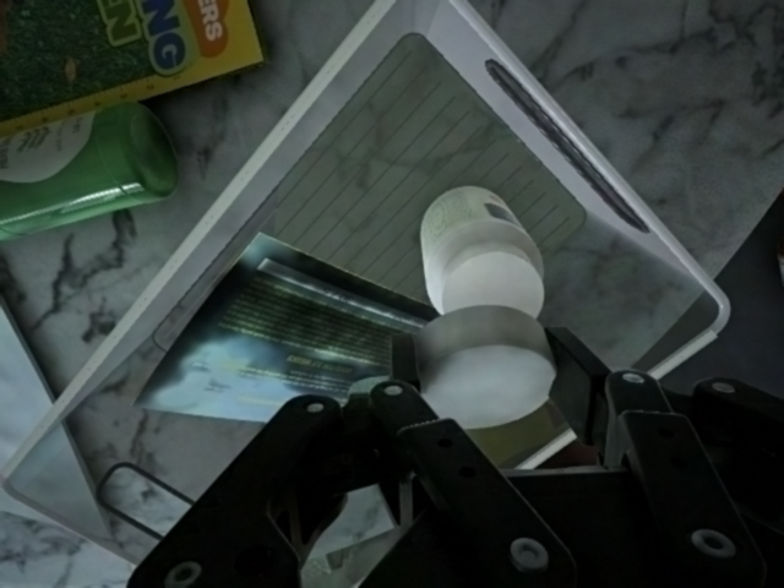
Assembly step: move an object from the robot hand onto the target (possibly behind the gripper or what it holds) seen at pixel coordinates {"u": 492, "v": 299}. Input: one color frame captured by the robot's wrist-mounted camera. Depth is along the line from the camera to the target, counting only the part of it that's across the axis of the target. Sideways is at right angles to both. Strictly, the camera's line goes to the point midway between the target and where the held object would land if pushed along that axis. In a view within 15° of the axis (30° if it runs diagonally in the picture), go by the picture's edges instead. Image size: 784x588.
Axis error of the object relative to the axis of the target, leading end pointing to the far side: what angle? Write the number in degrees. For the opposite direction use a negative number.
-20
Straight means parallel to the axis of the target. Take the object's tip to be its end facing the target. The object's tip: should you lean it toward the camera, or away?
away
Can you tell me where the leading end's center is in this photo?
x=475, y=352
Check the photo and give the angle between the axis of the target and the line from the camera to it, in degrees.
27
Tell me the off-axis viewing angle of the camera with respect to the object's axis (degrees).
52
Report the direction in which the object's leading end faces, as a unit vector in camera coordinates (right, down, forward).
[-0.04, -0.70, 0.71]
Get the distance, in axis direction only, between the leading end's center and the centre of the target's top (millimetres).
36.0
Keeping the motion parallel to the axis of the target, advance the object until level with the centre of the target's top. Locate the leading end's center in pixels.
x=463, y=306
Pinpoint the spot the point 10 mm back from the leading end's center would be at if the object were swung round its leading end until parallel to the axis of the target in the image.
x=480, y=368
